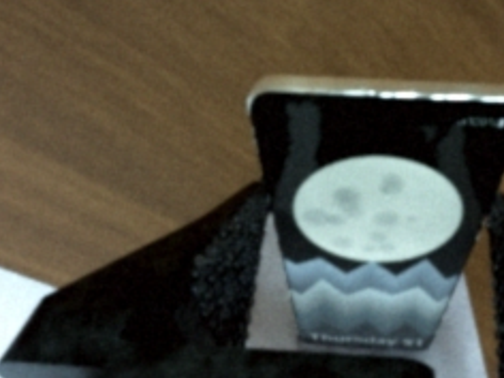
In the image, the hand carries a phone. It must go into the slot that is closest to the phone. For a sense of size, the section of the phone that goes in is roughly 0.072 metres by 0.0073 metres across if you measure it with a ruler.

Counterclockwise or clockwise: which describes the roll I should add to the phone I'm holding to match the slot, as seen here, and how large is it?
Counterclockwise, 3°.
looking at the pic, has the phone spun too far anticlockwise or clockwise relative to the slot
clockwise
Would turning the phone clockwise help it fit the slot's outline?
No.
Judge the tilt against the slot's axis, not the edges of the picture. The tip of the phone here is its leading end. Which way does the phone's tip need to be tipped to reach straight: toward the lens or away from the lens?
Toward the lens, by 6°.
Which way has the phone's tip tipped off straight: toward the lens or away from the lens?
Away from the lens, by 6°.
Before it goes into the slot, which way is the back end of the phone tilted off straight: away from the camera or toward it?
The back end is tilted 6° toward the camera.
